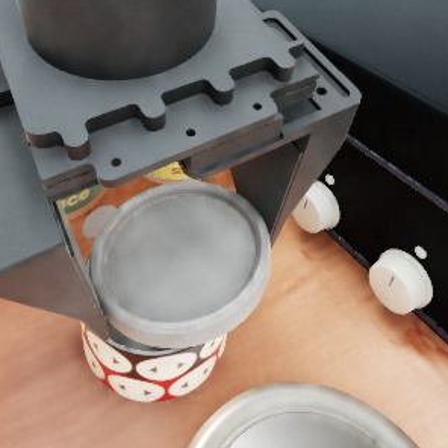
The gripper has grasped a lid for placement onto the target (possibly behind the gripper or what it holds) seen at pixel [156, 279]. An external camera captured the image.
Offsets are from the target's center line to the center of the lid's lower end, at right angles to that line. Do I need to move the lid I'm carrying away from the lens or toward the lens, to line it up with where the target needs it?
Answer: I need to move it away from the lens.
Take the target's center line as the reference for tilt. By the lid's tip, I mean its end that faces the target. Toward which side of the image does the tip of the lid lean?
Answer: Right
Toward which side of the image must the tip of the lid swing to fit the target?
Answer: Left
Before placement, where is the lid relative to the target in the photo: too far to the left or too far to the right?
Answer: It's too far to the right.
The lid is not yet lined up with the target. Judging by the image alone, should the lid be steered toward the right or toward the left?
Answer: Toward the left
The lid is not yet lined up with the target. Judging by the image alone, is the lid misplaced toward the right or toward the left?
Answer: Toward the right
